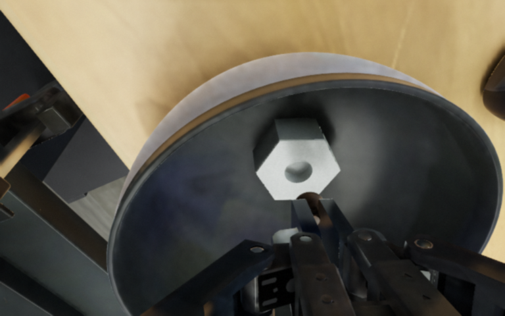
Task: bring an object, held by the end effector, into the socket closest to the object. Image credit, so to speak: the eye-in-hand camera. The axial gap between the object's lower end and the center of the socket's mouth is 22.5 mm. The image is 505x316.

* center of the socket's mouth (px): (298, 171)
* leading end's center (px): (308, 203)
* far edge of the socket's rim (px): (301, 182)
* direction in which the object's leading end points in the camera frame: [-0.02, -0.50, 0.87]
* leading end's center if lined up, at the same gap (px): (306, 198)
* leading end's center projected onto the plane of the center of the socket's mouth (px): (300, 176)
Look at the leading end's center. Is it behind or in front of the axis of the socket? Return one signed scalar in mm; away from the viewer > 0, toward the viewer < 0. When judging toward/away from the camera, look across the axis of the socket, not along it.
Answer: 3.6
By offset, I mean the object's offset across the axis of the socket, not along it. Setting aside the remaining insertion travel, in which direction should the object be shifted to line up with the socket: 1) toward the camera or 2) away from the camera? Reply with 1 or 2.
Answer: 1
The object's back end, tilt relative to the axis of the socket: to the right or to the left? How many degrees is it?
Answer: left, 1°
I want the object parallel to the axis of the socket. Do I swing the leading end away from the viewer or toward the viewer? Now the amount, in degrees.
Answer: toward, 6°
